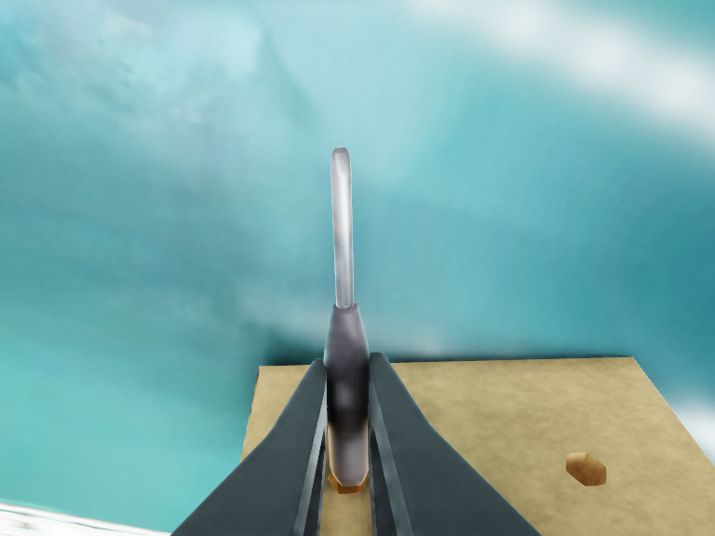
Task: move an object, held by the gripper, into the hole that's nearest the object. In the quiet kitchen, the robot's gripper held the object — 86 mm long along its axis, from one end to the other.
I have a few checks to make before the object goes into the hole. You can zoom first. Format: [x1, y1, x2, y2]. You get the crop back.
[250, 346, 440, 536]
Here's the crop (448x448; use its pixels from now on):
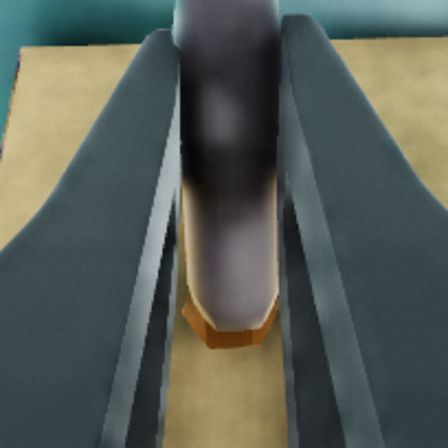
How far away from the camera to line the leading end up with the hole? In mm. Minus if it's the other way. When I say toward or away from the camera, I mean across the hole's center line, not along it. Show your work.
Leading end at (235, 304), hole at (231, 306)
Gap along the axis ≈ 0.6 mm
Pushed straight in, it lands at (236, 307)
Its miss has a component of 1.2 px towards the camera
Scale that way ≈ 8.08 px/mm
Offset = 1.2 / 8.08 = 0.1 mm
=> 0.1
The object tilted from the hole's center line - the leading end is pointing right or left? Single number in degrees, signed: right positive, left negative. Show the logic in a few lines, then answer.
Leading end at (235, 304)
30 mm back along its center line: (230, 99)
If it were straight, that would be at (232, 113)
The difference has a component of 2.4 px left
At about 10.25 px/mm, that's 2.4 / 10.25 = 0.2 mm
Its back end leans asin(0.2 / 30) = 0° that way
=> 0
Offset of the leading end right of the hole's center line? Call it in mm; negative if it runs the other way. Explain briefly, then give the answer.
Leading end at (235, 304), hole at (231, 306)
Gap along the axis ≈ 0.6 mm
Pushed straight in, it lands at (236, 307)
Its miss has a component of 4.7 px right
Scale that way ≈ 8.98 px/mm
Offset = 4.7 / 8.98 = 0.5 mm
=> 0.5
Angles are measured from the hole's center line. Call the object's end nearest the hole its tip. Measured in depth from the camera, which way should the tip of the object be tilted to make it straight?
Away from the camera
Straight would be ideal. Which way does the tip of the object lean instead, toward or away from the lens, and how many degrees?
Toward the lens, 4°
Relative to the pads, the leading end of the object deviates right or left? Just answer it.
right
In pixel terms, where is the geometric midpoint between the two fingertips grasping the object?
(230, 68)
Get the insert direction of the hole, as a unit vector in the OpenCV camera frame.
[0.00, 0.85, 0.53]
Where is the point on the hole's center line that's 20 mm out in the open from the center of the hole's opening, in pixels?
(228, 185)
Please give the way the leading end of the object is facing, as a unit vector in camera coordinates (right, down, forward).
[0.01, 0.88, 0.48]
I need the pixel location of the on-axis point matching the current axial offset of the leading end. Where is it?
(231, 303)
